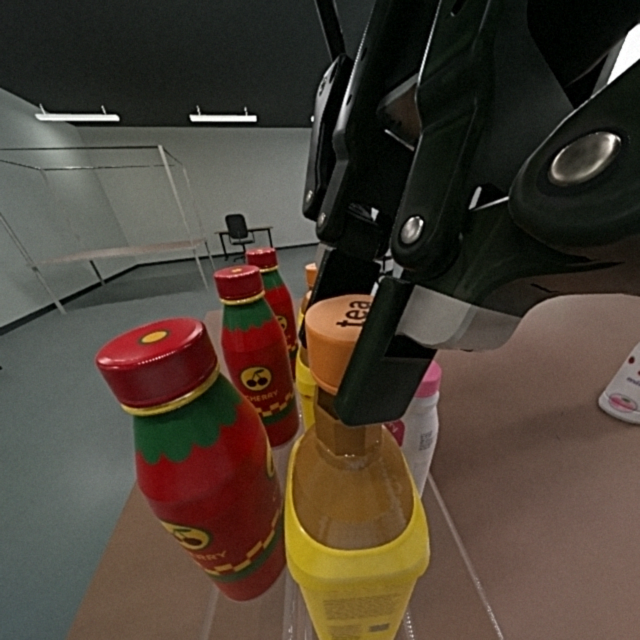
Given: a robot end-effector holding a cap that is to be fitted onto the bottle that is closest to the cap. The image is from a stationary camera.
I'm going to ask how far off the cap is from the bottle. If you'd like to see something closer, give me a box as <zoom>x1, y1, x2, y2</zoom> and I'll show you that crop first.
<zoom>270, 280, 440, 450</zoom>
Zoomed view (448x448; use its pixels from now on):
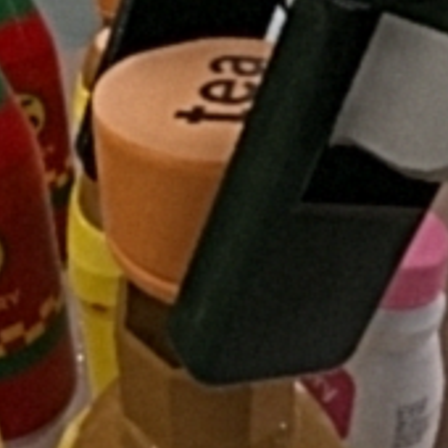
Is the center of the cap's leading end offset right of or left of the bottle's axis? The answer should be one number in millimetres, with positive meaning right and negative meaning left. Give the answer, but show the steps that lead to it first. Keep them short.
Leading end at [221, 226], bottle at [203, 301]
Gap along the axis ≈ 10.3 mm
Pushed straight on, it lands at [222, 283]
Its miss has a component of 19.3 px right
Scale that way ≈ 7.27 px/mm
Offset = 19.3 / 7.27 = 2.7 mm
So: +2.7
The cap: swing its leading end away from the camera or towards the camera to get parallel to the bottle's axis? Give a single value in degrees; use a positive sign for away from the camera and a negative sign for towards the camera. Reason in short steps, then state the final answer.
If it were straight, the cap would be seen about 51° from end-on
It's seen about 50° from end-on
Its top leans 51 - 50 = 1° towards the camera, so its leading end points away from the camera
So: -1
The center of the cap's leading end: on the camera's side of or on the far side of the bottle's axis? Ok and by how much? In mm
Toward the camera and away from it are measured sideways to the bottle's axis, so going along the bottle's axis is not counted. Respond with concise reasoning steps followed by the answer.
Leading end at [221, 226], bottle at [203, 301]
Gap along the axis ≈ 10.3 mm
Pushed straight on, it lands at [222, 283]
Its miss has a component of 18.4 px away from the camera
Scale that way ≈ 5.38 px/mm
Offset = 18.4 / 5.38 = 3.4 mm
So: far side, 3.4 mm
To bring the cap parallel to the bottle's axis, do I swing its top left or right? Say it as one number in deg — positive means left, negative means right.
0
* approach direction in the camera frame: [0.07, 0.89, 0.45]
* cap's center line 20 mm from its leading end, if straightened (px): [221, 90]
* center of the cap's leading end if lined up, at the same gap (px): [201, 242]
